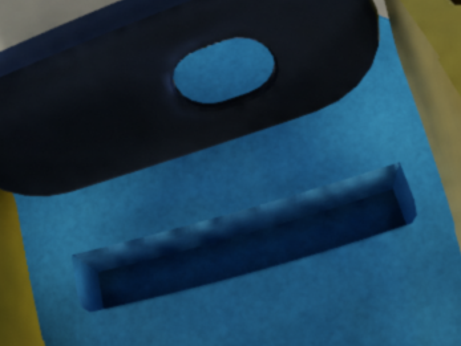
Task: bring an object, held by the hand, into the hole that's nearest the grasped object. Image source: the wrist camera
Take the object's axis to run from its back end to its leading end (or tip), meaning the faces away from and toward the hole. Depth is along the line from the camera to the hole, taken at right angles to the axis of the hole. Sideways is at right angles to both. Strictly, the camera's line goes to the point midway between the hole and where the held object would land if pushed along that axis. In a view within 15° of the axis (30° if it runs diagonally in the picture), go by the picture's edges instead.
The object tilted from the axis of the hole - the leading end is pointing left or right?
right
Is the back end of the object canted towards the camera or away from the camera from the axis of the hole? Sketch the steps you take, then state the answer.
If it were straight, the object would be seen about 29° from end-on
It's seen about 46° from end-on
Its back end leans 46 - 29 = 17° away from the camera, so its leading end points towards the camera
=> away
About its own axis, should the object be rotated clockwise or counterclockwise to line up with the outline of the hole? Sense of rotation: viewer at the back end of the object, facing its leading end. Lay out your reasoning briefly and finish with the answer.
Across its leading end, its midline runs from (39, 193) to (354, 89)
Matched to the hole, that would run from (38, 200) to (351, 82)
So it's rolled about 3° clockwise
=> counterclockwise
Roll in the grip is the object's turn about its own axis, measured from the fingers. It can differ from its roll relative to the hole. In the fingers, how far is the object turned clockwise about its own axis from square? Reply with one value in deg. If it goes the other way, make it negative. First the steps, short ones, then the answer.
Across its leading end, its midline runs from (39, 193) to (354, 89)
Square in the fingers, that would run from (39, 191) to (355, 91)
So it's rolled about 1° counterclockwise
=> -1
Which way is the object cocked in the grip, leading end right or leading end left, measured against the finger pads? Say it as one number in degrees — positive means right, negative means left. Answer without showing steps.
-1
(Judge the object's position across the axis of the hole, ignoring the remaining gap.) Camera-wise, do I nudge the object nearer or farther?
nearer
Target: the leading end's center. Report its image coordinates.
(185, 146)
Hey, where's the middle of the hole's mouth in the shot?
(241, 242)
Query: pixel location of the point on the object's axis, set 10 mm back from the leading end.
(149, 88)
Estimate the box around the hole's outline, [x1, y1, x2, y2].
[71, 162, 422, 314]
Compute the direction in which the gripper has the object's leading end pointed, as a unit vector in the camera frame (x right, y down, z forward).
[0.37, 0.67, 0.65]
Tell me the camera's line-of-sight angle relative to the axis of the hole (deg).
18
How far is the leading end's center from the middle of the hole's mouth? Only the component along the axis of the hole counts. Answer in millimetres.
27.6 mm
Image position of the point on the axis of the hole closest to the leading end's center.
(206, 174)
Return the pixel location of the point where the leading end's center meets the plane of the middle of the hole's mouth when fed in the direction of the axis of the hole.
(225, 220)
